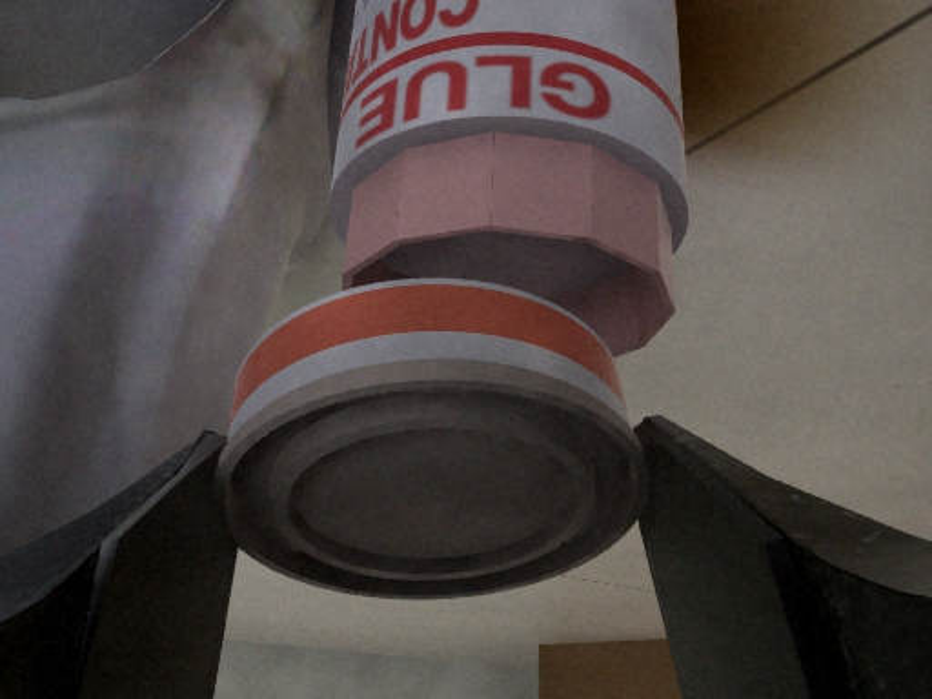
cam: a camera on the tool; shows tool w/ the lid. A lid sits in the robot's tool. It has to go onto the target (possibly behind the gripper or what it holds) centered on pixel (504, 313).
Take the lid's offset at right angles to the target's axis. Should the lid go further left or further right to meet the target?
right
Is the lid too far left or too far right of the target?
left
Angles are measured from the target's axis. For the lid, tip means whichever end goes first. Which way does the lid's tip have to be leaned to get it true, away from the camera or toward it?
Toward
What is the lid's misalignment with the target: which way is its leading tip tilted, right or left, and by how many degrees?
Left, 6 degrees
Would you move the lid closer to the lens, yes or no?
Yes
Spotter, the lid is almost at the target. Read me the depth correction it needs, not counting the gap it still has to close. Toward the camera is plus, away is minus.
+2.7 mm
